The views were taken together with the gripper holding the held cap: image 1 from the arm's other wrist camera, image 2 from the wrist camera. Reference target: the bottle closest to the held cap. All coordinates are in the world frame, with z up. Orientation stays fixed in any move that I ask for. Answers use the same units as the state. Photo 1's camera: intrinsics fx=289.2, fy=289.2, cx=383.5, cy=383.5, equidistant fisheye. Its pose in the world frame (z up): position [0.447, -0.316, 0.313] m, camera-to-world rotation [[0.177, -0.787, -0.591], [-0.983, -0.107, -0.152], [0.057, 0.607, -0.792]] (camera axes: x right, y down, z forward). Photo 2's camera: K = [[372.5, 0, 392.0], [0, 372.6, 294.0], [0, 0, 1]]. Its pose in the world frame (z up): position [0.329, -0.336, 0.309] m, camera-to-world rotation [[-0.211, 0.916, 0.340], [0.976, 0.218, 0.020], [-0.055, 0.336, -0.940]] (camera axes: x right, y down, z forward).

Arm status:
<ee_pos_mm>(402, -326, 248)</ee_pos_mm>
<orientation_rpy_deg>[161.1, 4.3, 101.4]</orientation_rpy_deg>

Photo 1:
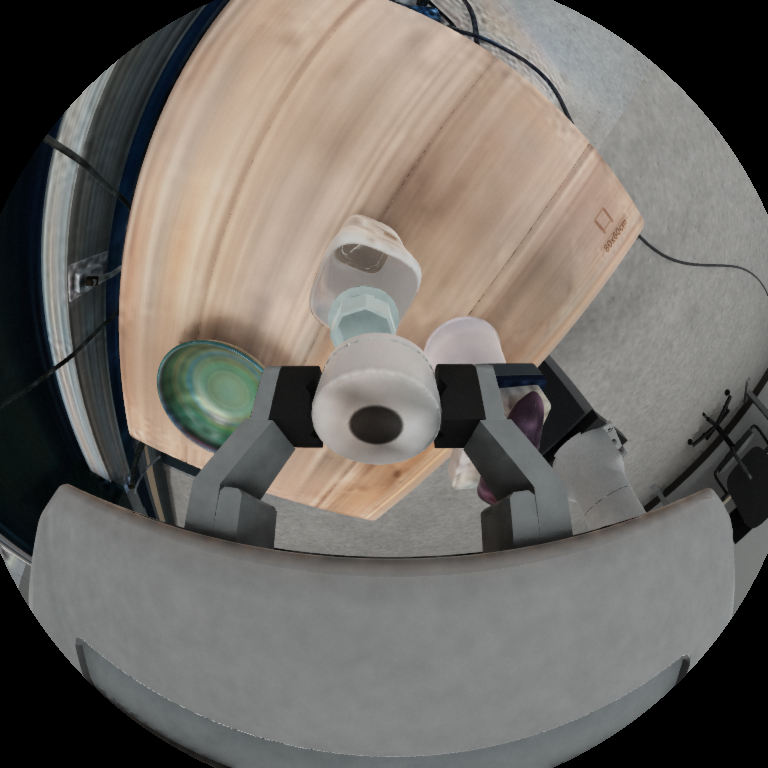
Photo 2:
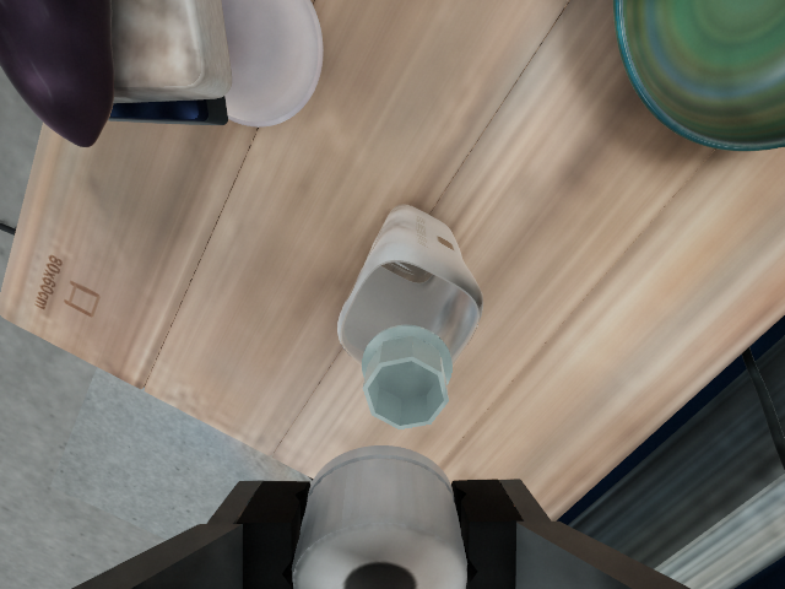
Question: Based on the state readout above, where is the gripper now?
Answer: (402, -326, 248)
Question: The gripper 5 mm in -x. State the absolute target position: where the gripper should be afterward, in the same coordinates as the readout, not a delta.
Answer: (397, -326, 248)
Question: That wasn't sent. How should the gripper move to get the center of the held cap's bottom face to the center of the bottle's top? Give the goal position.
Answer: (398, -322, 214)
